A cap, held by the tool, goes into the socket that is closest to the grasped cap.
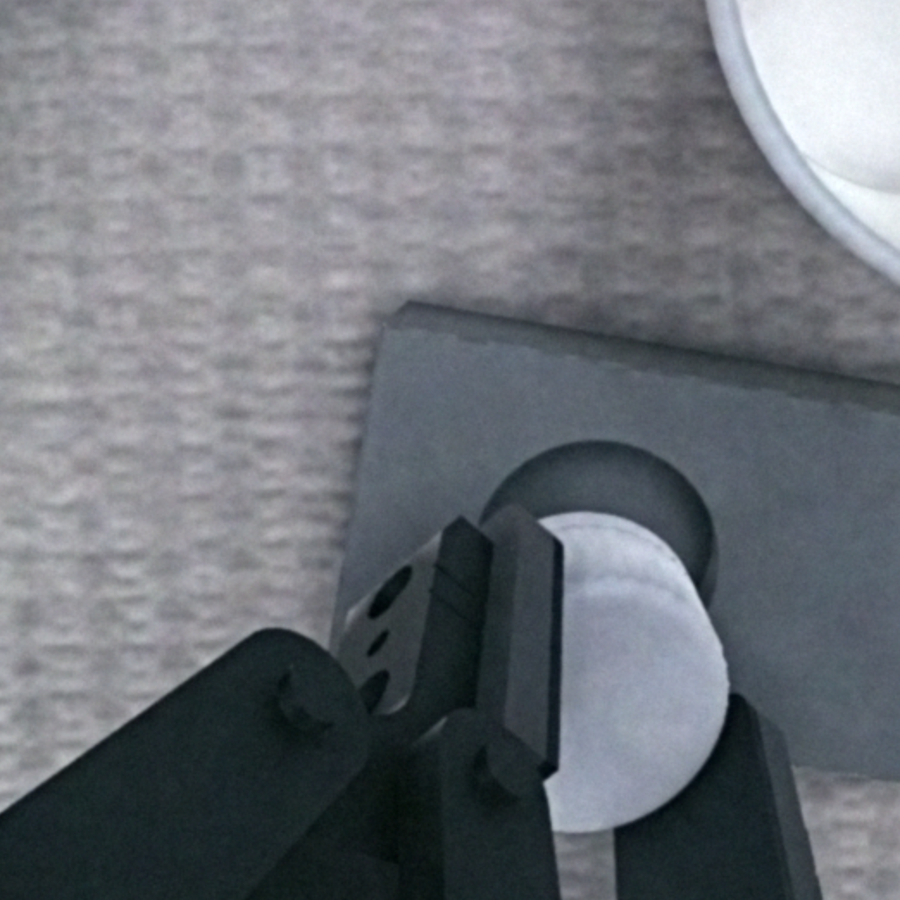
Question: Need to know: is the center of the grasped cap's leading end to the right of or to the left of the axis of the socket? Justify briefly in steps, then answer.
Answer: Leading end at (572,632), socket at (595,562)
Gap along the axis ≈ 19.4 mm
Pushed straight in, it lands at (576,576)
Its miss has a component of 17.7 px left
Scale that way ≈ 7.11 px/mm
Offset = 17.7 / 7.11 = 2.5 mm
So: left
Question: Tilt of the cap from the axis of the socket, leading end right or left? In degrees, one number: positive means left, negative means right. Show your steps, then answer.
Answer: Leading end at (572,632)
10 mm back along its center line: (585,674)
If it were straight, that would be at (569,666)
The difference has a component of 15.7 px right
At about 8.54 px/mm, that's 15.7 / 8.54 = 1.8 mm
Its back end leans asin(1.8 / 10) = 10° that way, so its leading end points left
So: 10
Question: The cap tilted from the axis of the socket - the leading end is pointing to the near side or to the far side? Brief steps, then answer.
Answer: Leading end at (572,632)
10 mm back along its center line: (585,674)
If it were straight, that would be at (569,666)
The difference has a component of 8.3 px to the far side
At about 8.27 px/mm, that's 8.3 / 8.27 = 1.0 mm
Its back end leans asin(1.0 / 10) = 6° that way, so its leading end points to the near side
So: near side
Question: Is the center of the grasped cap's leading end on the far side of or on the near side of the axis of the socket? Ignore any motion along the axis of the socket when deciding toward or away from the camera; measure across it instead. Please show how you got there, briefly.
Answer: Leading end at (572,632), socket at (595,562)
Gap along the axis ≈ 19.4 mm
Pushed straight in, it lands at (576,576)
Its miss has a component of 14.8 px to the far side
Scale that way ≈ 6.94 px/mm
Offset = 14.8 / 6.94 = 2.1 mm
So: far side
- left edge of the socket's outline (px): (470,556)
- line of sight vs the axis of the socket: 20 degrees
